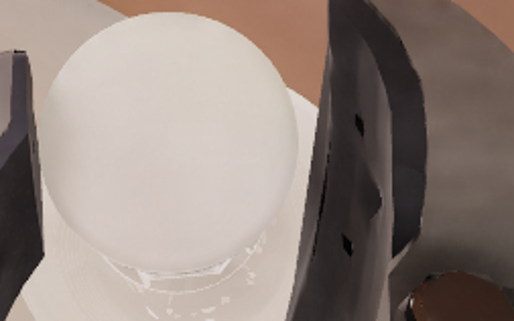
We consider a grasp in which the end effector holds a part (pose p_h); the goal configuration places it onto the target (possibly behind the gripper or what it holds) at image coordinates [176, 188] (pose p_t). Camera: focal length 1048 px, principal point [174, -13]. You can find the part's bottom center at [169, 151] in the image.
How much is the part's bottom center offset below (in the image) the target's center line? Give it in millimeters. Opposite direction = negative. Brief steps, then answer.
Bottom at [169, 151], target at [176, 188]
Gap along the axis ≈ 8.1 mm
Pushed straight on, it lands at [170, 157]
Its miss has a component of 31.5 px toward the top of the picture
Scale that way ≈ 7.12 px/mm
Offset = 31.5 / 7.12 = 4.4 mm
=> -4.4
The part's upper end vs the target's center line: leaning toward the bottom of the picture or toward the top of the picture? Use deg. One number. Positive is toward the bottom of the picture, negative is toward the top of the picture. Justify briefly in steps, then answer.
Bottom at [169, 151]
20 mm back along its center line: [166, 135]
If it were straight, that would be at [167, 132]
The difference has a component of 3.1 px toward the bottom of the picture
At about 8.58 px/mm, that's 3.1 / 8.58 = 0.4 mm
Its upper end leans asin(0.4 / 20) = 1° that way, so its bottom points toward the top of the picture
=> 1
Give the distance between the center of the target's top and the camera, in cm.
15.1 cm
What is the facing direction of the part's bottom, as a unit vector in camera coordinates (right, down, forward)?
[0.01, 0.24, 0.97]
